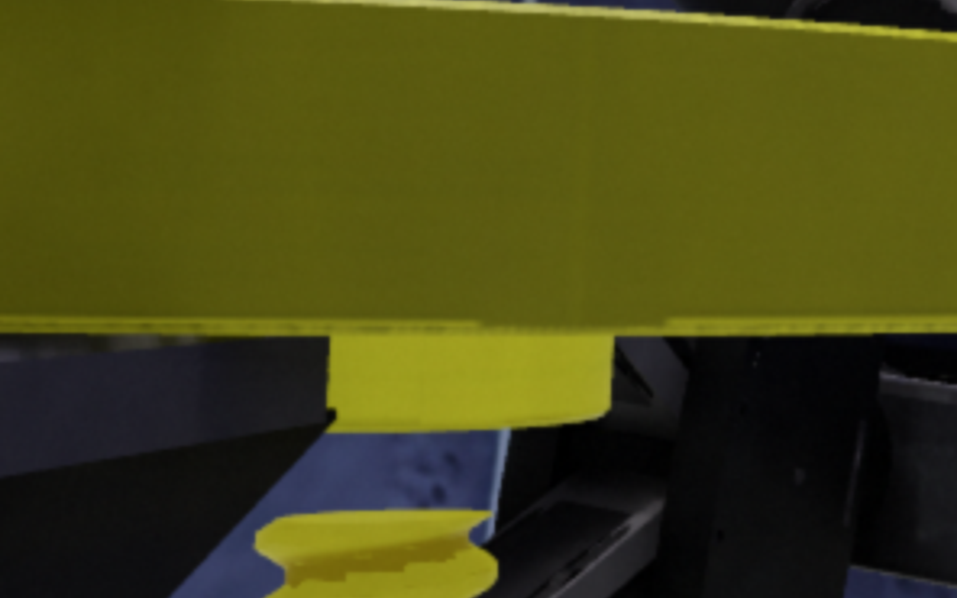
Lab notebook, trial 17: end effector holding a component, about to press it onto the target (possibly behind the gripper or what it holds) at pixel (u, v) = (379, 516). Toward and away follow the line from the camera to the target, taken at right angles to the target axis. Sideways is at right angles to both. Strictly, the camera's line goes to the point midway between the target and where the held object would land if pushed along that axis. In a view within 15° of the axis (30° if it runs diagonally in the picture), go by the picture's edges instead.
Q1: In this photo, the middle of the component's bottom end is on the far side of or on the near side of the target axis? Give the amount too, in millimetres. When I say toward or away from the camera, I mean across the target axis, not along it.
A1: Can't tell exactly from this view: somewhere between 11.0 mm to the near side and 11.0 mm to the far side. I'd look again from closer, or from another side.
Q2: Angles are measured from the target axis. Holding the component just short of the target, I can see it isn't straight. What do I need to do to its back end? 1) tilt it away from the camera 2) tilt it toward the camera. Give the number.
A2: 1
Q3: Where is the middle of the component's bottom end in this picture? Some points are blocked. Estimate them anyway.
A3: (394, 413)
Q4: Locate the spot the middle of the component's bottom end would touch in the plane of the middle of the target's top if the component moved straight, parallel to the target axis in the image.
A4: (389, 511)
